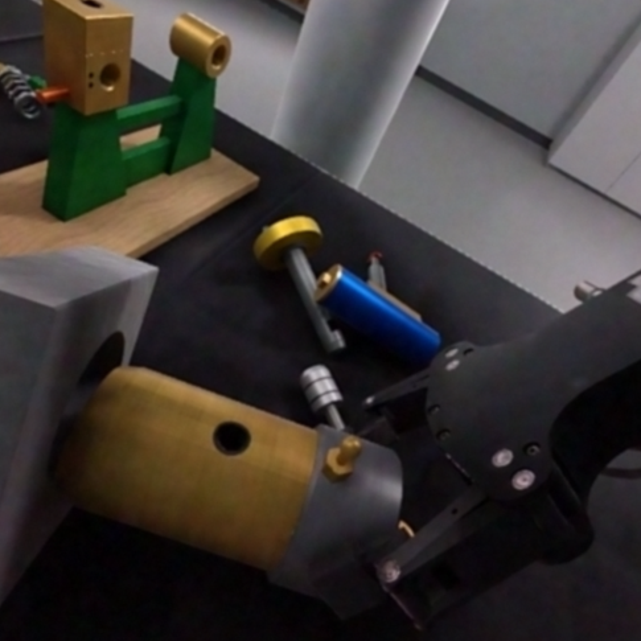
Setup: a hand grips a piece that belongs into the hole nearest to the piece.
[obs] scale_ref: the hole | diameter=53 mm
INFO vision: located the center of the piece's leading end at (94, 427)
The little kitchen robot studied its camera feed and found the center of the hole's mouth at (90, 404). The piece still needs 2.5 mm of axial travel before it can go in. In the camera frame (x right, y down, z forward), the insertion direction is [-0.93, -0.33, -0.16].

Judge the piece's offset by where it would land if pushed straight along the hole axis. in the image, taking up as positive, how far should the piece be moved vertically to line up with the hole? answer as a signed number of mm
+6.7 mm

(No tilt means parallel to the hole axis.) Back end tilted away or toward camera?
toward

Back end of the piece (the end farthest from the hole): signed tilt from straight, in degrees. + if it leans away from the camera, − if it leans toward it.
-3°

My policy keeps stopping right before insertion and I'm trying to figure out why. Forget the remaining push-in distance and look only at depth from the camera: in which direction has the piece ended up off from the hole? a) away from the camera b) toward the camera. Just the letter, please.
a

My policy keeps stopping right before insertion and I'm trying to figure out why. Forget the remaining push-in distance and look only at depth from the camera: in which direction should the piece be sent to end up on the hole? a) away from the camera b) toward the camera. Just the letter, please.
b
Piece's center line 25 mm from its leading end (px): (163, 451)
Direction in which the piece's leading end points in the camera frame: [-0.93, -0.36, -0.09]
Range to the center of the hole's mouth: 17.9 cm
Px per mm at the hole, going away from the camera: 0.7
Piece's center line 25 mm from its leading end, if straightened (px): (164, 447)
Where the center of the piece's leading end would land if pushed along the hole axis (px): (87, 425)
